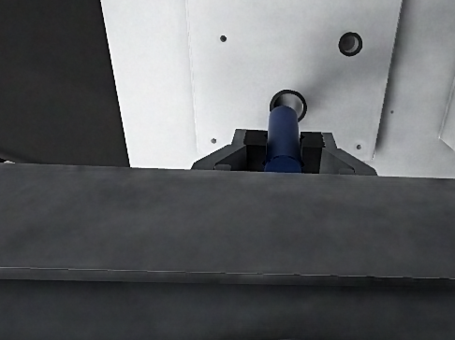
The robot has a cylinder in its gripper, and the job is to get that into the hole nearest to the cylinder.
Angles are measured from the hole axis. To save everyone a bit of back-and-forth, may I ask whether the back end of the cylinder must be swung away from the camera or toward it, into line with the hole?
Toward

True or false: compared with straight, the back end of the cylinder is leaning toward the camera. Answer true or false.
false

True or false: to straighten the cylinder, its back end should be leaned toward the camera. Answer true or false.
true

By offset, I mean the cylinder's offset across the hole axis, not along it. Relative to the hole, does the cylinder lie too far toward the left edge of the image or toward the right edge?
It lies too far toward the left edge.

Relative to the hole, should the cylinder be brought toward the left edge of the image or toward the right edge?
It should be brought toward the right edge.

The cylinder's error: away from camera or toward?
Away from the camera.
